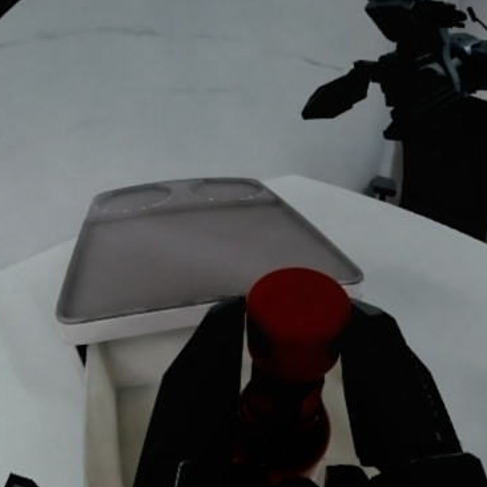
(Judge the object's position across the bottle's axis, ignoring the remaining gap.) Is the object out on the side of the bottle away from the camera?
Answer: Yes

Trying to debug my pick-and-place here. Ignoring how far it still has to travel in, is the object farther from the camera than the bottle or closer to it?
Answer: Farther

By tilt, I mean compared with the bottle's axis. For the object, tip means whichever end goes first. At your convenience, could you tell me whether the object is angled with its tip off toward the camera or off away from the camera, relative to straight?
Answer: Away

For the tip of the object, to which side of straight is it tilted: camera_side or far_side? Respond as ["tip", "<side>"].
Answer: ["tip", "far_side"]
